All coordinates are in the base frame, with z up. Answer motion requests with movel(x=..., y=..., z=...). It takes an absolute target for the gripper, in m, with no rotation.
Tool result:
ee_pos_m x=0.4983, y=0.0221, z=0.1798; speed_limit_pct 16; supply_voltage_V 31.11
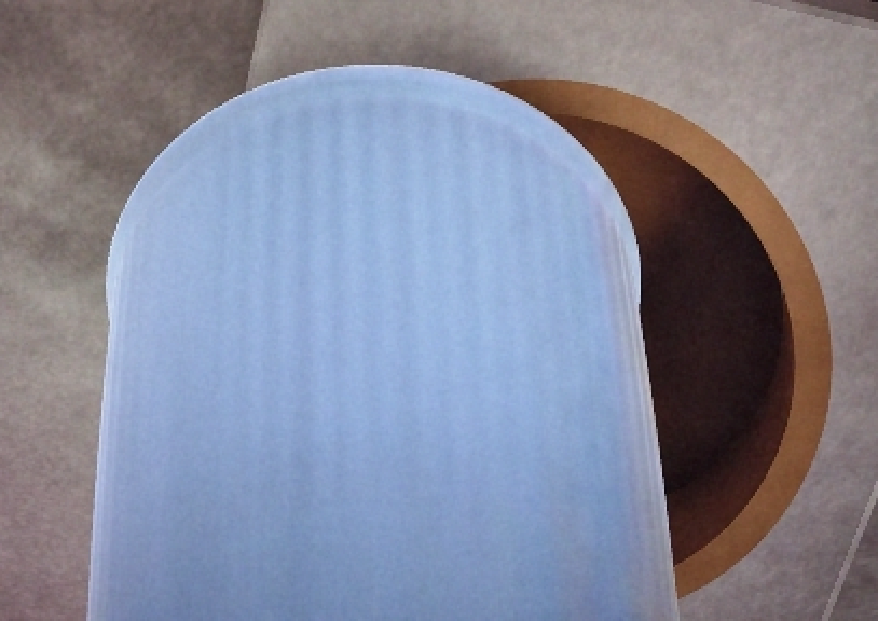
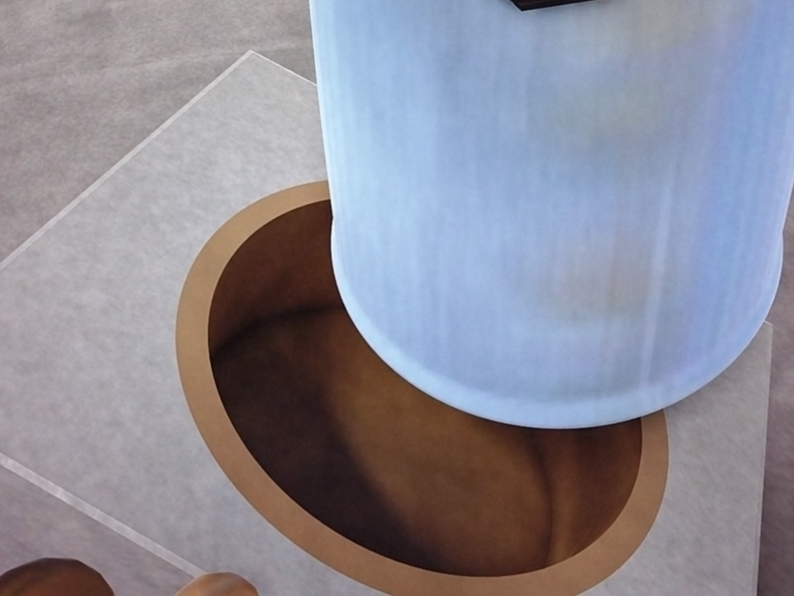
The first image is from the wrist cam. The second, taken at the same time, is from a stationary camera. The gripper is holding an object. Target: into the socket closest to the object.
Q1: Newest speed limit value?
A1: 16%
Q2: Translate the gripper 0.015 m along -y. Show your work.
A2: Now at x=0.4983, y=0.0221, z=0.1798
Move by x=0.0000, y=-0.0150, z=0.0000
x: 0.4983 + 0.0000 = 0.4983
y: 0.0221 - 0.0150 = 0.0071
z: 0.1798 + 0.0000 = 0.1798
So: movel(x=0.4983, y=0.0071, z=0.1798)
